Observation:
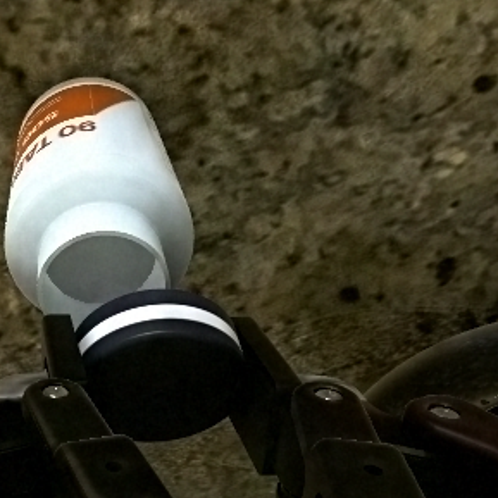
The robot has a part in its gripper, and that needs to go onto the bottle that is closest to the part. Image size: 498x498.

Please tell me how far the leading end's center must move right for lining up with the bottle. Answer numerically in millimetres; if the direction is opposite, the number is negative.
-9.2
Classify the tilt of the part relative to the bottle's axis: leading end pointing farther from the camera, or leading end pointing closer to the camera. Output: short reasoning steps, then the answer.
If it were straight, the part would be seen about 36° from end-on
It's seen about 49° from end-on
Its tail end leans 49 - 36 = 13° farther from the camera, so its leading end points closer to the camera
So: Closer
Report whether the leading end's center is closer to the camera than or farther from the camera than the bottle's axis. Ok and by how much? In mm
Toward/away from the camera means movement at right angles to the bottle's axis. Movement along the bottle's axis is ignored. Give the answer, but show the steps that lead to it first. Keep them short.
Leading end at (151, 347), bottle at (103, 290)
Gap along the axis ≈ 4.2 mm
Pushed straight on, it lands at (149, 337)
Its miss has a component of 53.7 px farther from the camera
Scale that way ≈ 3.44 px/mm
Offset = 53.7 / 3.44 = 15.6 mm
So: 15.6 mm farther
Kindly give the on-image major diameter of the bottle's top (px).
133
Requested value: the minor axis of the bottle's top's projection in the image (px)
111
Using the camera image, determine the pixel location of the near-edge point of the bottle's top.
(92, 231)
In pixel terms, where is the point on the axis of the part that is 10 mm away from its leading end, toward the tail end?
(157, 379)
